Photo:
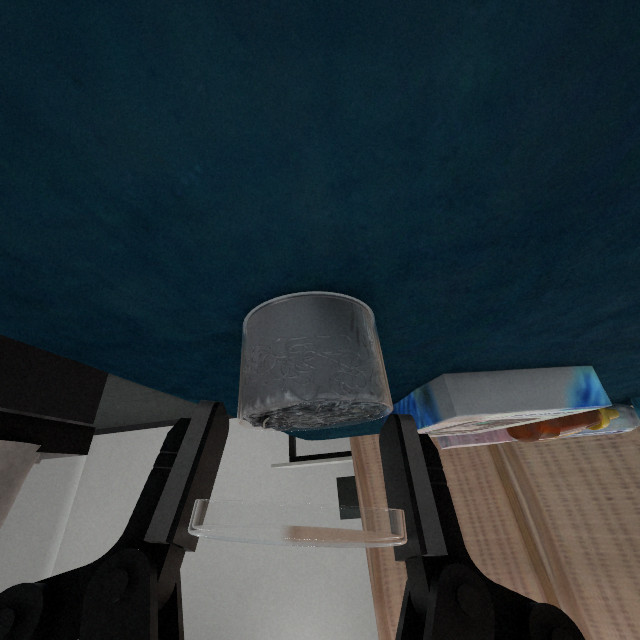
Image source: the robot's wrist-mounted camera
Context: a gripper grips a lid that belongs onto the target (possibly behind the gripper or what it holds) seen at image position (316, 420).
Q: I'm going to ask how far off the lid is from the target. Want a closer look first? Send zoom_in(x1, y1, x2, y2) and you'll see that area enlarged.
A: zoom_in(100, 270, 470, 640)
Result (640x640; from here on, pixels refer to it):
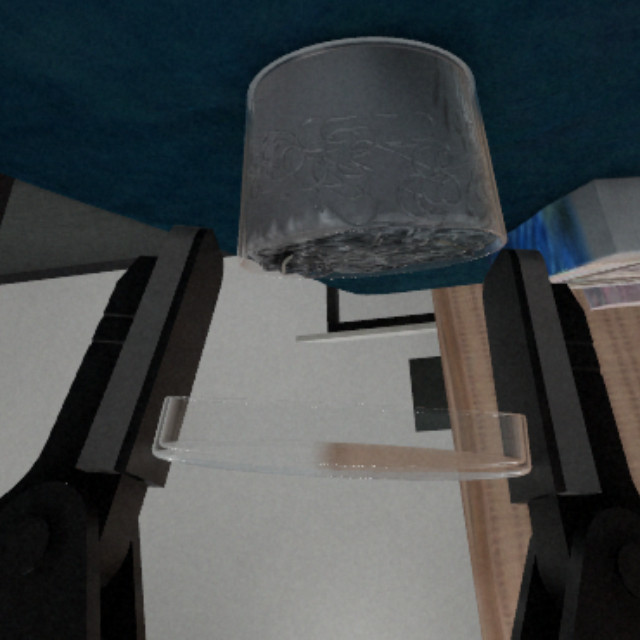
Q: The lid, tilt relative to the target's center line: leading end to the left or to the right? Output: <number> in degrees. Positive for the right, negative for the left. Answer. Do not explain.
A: 7
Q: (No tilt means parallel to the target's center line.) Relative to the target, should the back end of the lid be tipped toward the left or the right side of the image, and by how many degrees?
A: Toward the right side, 7 degrees
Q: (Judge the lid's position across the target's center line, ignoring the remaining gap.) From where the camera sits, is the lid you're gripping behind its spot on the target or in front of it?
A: In front
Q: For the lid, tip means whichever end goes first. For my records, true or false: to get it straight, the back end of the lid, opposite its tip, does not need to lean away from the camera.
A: False
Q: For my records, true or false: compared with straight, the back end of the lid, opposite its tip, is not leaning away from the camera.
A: True
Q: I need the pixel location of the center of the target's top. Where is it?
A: x=374, y=260
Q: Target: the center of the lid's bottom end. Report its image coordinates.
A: x=347, y=406
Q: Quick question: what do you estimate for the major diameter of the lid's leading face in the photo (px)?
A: 359 px
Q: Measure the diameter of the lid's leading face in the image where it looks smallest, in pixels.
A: 6 px
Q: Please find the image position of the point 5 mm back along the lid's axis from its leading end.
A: x=344, y=443
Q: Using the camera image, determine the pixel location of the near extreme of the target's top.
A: x=377, y=230
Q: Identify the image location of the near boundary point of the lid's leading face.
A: x=341, y=402
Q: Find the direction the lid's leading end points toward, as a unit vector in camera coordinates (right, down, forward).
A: [0.04, -0.82, 0.57]
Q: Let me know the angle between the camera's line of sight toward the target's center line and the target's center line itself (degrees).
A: 81 degrees
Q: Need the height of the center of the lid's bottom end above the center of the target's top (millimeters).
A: 25 mm
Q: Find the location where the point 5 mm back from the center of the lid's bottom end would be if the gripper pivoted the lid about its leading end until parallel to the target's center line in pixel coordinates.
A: x=348, y=442
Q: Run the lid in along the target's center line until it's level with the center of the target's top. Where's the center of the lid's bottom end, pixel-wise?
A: x=340, y=254
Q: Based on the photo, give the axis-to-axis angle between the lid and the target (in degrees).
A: 9 degrees
